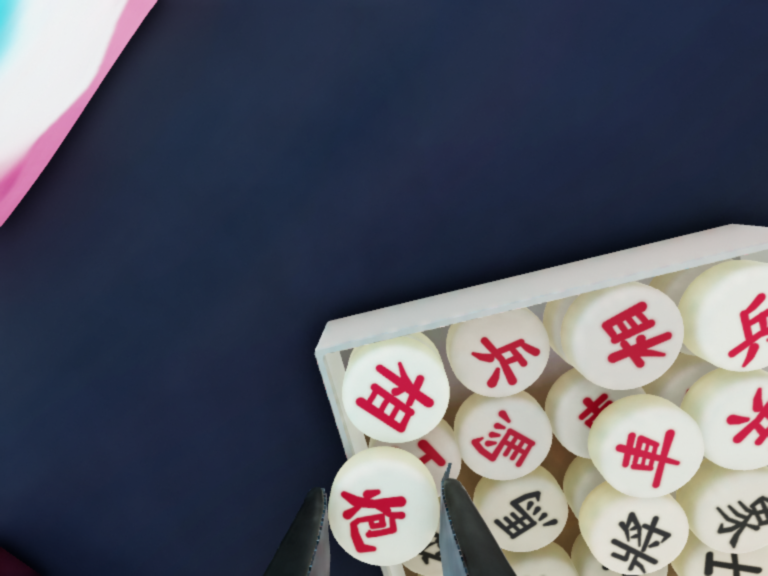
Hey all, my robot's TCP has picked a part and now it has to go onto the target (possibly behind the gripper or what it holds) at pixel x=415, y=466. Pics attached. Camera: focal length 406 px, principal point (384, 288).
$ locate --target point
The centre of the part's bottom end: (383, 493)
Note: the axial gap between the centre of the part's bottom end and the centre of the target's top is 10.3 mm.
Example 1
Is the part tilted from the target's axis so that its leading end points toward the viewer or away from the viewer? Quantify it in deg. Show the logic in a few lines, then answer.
Leading end at (383, 493)
10 mm back along its center line: (383, 519)
If it were straight, that would be at (383, 524)
The difference has a component of 5.3 px toward the viewer
At about 3.66 px/mm, that's 5.3 / 3.66 = 1.4 mm
Its tail end leans asin(1.4 / 10) = 8° that way, so its leading end points away from the viewer
Final answer: away, 8°
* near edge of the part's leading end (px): (380, 443)
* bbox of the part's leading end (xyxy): [332, 443, 435, 542]
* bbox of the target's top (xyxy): [368, 424, 461, 505]
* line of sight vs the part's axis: 32°
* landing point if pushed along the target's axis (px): (383, 466)
